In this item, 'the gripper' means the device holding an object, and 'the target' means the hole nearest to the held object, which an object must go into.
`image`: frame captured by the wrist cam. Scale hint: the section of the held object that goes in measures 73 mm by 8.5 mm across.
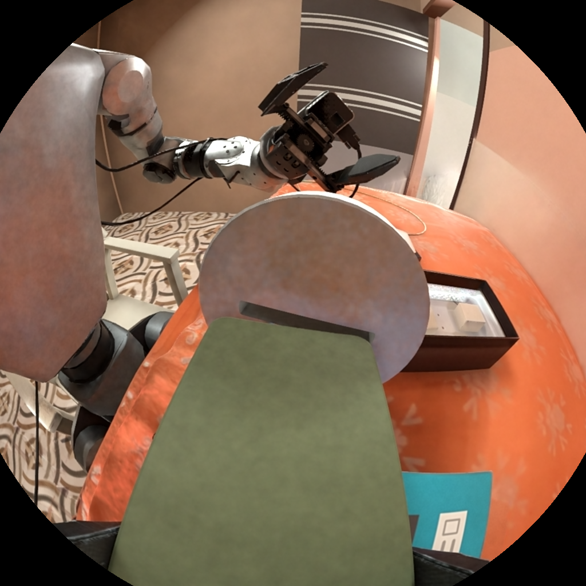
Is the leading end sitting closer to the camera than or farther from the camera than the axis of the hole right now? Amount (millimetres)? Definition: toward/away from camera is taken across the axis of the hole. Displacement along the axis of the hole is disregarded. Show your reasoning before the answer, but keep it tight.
Leading end at [292, 332], hole at [304, 324]
Gap along the axis ≈ 14.5 mm
Pushed straight in, it lands at [298, 315]
Its miss has a component of 6.5 px closer to the camera
Scale that way ≈ 1.56 px/mm
Offset = 6.5 / 1.56 = 4.2 mm
=> closer, 4.2 mm
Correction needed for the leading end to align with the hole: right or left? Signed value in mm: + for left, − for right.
-4.4
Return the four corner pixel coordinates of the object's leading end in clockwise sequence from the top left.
[221, 313], [363, 335], [358, 347], [222, 327]
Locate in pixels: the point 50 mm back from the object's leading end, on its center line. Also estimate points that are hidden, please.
[281, 434]
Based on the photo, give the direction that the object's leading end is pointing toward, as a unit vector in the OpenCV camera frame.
[0.06, -0.49, 0.87]
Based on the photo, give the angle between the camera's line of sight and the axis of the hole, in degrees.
38°
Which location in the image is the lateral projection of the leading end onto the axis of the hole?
[298, 342]
